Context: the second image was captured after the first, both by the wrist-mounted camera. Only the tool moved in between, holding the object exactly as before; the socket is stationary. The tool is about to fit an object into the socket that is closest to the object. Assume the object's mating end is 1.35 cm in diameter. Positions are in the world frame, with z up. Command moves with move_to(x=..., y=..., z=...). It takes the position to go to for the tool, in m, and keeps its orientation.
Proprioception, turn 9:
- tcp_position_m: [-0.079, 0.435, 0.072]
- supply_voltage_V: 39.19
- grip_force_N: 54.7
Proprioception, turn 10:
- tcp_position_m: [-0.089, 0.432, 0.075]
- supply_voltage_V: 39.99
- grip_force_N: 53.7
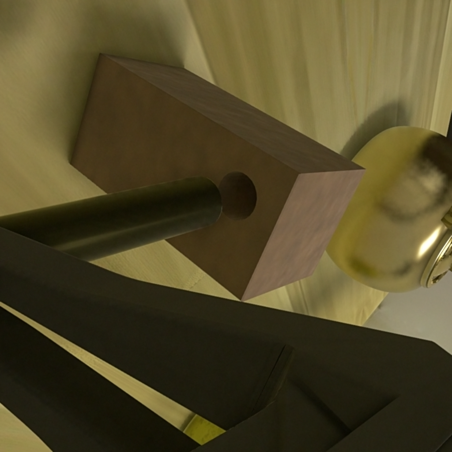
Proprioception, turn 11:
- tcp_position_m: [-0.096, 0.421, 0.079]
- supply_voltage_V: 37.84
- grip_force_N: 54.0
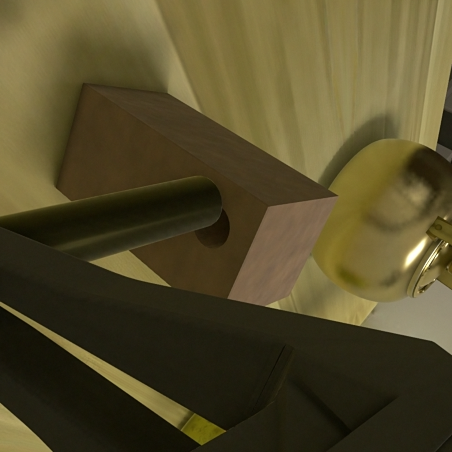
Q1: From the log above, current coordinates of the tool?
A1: [-0.096, 0.421, 0.079]

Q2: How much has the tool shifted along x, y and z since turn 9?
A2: [-0.017, -0.014, 0.007]
